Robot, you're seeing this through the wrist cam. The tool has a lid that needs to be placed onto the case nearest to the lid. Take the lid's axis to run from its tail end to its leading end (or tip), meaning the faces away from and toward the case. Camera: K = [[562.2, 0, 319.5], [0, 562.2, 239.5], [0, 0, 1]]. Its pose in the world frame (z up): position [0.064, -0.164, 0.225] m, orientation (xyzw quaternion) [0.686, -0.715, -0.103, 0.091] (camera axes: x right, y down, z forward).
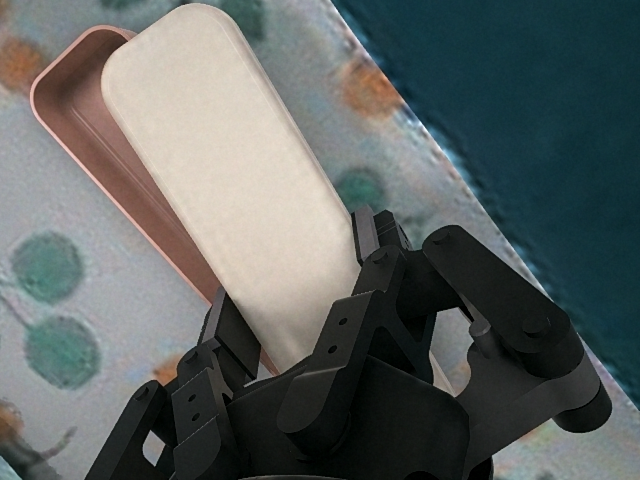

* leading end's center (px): (305, 280)
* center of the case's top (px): (245, 263)
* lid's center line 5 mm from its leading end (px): (304, 284)
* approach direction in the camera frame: [0.01, -0.27, 0.96]
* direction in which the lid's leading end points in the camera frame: [0.09, -0.24, 0.97]
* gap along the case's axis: 0.009 m
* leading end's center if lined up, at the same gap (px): (242, 271)
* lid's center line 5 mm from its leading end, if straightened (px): (305, 285)
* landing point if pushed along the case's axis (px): (306, 272)
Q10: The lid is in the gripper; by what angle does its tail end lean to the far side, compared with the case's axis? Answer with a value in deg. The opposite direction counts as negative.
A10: -1
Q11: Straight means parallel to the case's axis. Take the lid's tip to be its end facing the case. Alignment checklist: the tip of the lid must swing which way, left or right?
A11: left
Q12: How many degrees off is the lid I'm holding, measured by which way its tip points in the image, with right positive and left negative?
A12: 5°
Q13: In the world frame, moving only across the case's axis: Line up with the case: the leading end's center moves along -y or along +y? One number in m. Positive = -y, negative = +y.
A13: -0.023
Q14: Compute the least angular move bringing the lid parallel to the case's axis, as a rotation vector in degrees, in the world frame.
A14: [4, -2, 0]
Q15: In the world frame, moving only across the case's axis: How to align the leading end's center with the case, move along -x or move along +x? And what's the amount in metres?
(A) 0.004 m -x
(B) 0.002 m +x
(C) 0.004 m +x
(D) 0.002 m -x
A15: C
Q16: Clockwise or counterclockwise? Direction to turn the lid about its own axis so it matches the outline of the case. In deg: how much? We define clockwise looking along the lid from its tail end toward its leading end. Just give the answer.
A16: 8 deg counterclockwise
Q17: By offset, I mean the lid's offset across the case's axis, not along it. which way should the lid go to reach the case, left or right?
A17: left
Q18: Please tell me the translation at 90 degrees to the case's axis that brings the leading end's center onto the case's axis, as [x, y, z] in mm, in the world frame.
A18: [4.2, 22.7, 0.0]
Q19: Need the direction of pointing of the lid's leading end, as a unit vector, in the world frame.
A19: [-0.03, -0.08, -1.00]
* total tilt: 5 deg
